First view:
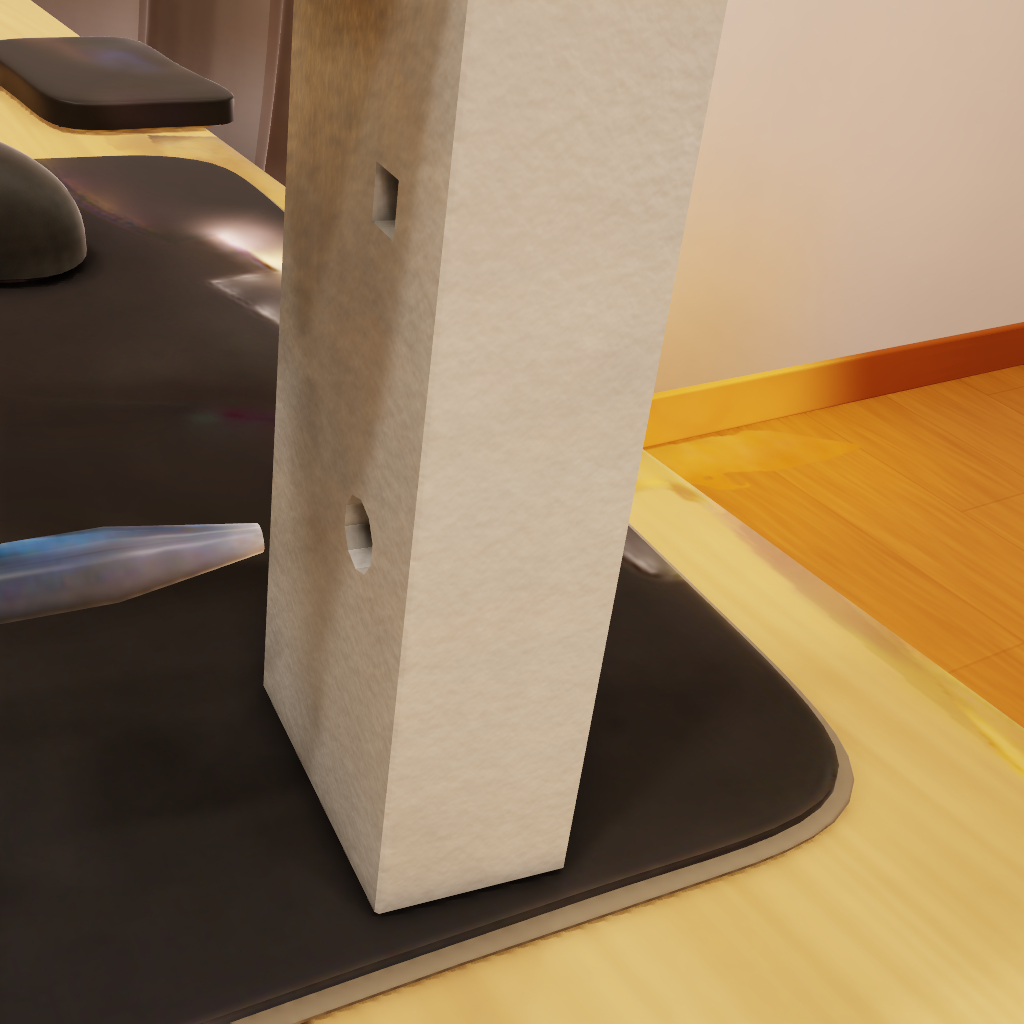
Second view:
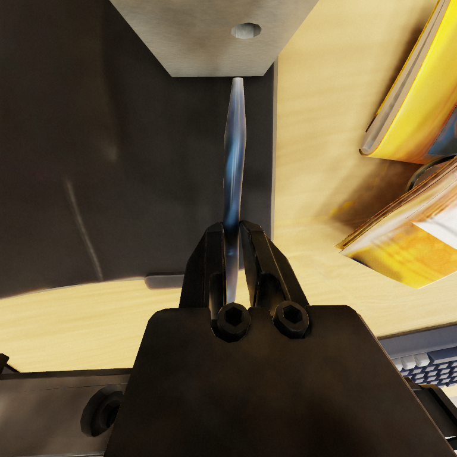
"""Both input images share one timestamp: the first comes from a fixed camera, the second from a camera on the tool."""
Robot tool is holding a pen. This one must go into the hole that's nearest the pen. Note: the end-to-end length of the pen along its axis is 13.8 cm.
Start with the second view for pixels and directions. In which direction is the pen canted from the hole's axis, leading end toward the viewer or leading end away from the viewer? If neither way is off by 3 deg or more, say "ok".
Toward
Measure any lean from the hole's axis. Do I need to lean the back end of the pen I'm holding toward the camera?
Yes.
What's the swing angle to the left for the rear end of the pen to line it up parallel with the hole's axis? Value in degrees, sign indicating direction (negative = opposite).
-2
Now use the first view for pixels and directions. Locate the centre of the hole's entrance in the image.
(358,534)
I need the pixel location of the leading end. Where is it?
(260,537)
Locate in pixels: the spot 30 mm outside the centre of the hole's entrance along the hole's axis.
(134,563)
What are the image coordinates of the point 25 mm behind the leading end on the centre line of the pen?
(68,573)
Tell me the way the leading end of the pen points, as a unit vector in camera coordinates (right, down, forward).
[0.92, -0.18, 0.36]
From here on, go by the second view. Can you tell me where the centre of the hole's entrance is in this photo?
(246,31)
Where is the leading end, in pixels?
(237,78)
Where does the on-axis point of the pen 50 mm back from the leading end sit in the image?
(234,198)
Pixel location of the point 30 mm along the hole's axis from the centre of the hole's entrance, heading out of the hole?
(244,129)
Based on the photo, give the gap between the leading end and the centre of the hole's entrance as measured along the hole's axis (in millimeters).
12.8 mm
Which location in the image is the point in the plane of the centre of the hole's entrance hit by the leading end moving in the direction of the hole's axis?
(238,31)
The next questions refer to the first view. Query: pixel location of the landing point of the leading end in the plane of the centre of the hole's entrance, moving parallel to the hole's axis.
(350,526)
